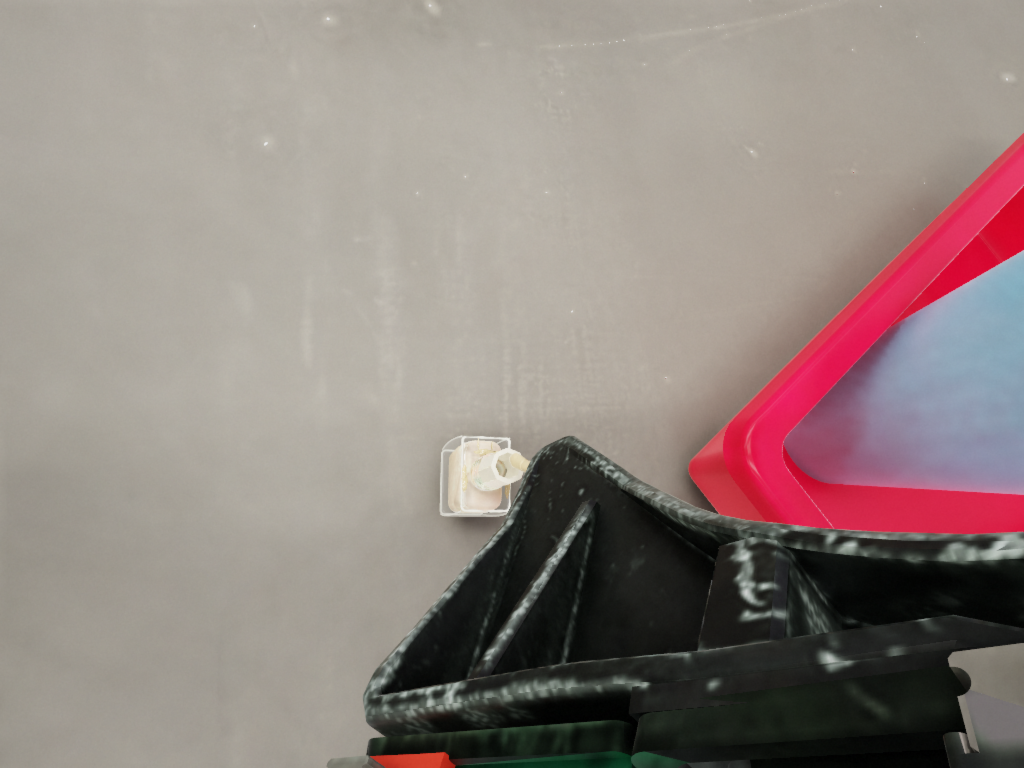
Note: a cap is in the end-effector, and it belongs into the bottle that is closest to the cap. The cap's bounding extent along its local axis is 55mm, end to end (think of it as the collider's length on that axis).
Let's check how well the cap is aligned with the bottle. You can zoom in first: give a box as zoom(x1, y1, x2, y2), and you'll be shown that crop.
zoom(460, 420, 560, 520)
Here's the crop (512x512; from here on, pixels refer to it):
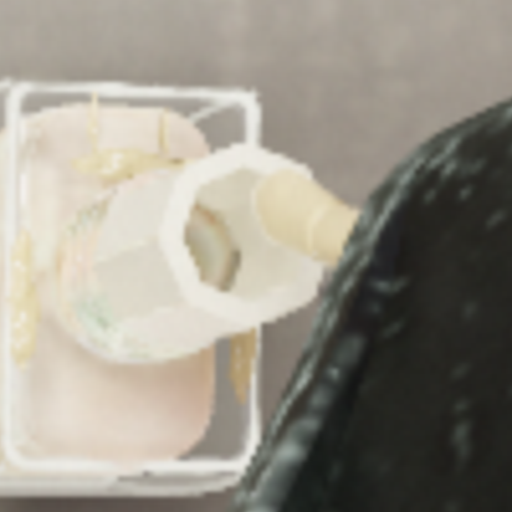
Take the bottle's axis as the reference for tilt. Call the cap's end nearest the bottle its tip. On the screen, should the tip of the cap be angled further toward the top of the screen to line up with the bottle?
No
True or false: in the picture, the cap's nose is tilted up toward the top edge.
True
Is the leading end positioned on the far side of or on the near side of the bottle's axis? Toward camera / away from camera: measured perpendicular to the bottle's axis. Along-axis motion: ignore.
far side
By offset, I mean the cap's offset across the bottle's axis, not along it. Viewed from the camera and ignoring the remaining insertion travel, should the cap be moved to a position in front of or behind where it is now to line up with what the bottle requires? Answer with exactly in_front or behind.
in_front
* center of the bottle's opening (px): [247, 234]
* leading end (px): [265, 196]
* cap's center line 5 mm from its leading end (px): [299, 215]
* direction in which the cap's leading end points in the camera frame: [-0.41, -0.12, 0.91]
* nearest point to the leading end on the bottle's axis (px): [263, 229]
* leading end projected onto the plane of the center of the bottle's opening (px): [249, 202]
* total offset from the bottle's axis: 2.0 mm
